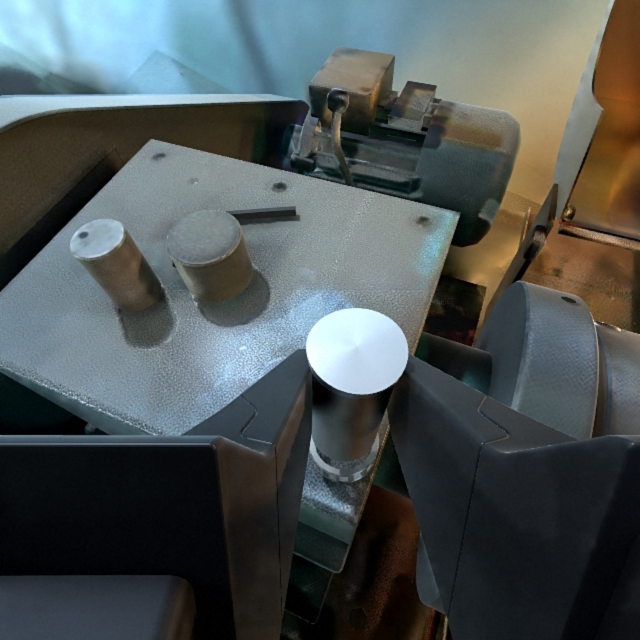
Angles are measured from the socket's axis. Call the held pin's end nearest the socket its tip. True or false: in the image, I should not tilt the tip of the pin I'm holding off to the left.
True
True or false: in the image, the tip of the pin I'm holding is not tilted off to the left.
False
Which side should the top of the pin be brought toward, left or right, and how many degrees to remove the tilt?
Left, 3.9°
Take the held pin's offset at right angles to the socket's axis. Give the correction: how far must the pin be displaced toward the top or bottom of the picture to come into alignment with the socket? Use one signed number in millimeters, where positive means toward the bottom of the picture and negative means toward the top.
-2.6 mm
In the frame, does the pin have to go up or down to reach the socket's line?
It has to go up in the frame.
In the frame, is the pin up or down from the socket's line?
It's down from the line in the frame.
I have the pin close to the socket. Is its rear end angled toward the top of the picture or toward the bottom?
Top
